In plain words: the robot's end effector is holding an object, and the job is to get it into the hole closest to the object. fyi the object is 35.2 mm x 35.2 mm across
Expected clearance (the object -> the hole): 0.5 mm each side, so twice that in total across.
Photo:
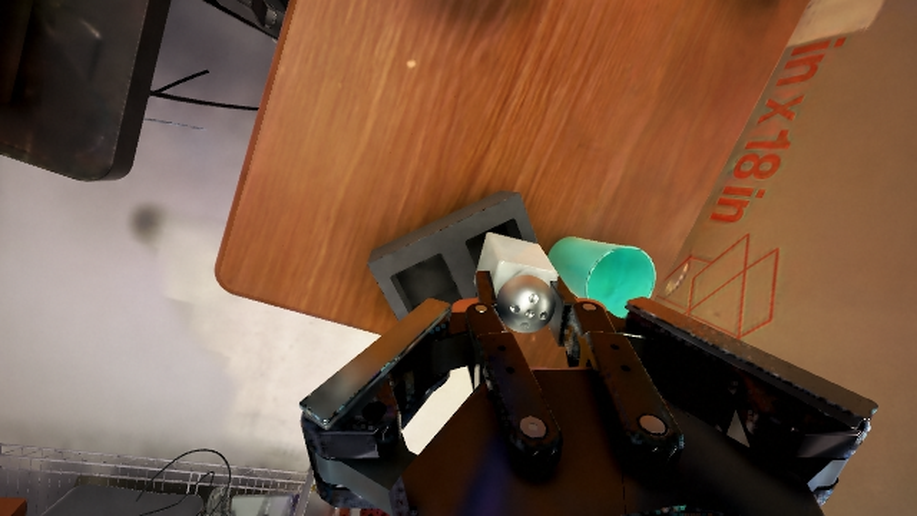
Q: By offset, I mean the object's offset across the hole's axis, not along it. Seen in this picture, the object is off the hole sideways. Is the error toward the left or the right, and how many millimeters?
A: Toward the right, 2 mm
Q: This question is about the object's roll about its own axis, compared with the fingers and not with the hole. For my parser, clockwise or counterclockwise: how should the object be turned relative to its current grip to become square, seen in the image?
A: counterclockwise
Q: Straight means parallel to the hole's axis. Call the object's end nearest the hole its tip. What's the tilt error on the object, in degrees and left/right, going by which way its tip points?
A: 12° right
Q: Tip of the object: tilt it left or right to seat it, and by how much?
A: Left by 12°
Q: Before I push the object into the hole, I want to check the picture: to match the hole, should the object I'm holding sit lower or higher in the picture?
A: higher
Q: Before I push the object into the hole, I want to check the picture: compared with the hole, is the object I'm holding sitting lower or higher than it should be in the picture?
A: lower
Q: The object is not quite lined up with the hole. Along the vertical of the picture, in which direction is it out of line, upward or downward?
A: Downward
